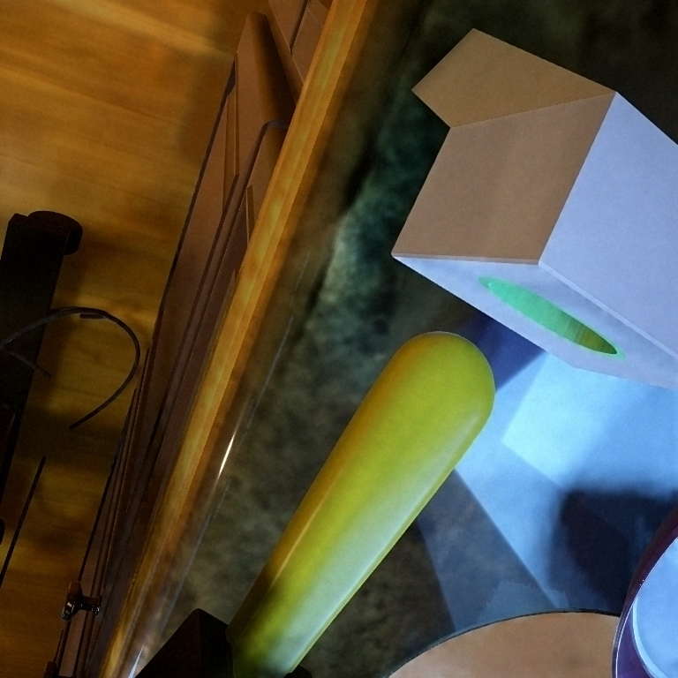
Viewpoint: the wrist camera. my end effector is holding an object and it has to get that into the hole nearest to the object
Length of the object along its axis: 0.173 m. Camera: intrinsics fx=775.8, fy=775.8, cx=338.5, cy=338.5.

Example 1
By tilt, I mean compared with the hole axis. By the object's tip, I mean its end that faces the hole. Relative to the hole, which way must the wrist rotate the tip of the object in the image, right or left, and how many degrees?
Left, 10 degrees
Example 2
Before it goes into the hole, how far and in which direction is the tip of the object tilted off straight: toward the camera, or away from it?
3° away from the camera
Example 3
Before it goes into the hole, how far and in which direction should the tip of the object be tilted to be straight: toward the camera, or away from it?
3° toward the camera
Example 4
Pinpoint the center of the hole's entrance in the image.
[553, 319]
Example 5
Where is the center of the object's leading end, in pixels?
[472, 344]
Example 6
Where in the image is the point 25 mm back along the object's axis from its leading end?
[392, 458]
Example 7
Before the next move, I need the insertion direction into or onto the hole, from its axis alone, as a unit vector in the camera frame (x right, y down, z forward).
[0.43, -0.90, 0.08]
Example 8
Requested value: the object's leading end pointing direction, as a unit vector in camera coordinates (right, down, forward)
[0.58, -0.81, 0.10]
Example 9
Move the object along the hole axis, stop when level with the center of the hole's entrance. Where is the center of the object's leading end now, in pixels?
[496, 294]
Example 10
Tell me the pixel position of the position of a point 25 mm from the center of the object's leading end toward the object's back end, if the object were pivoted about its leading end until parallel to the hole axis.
[414, 471]
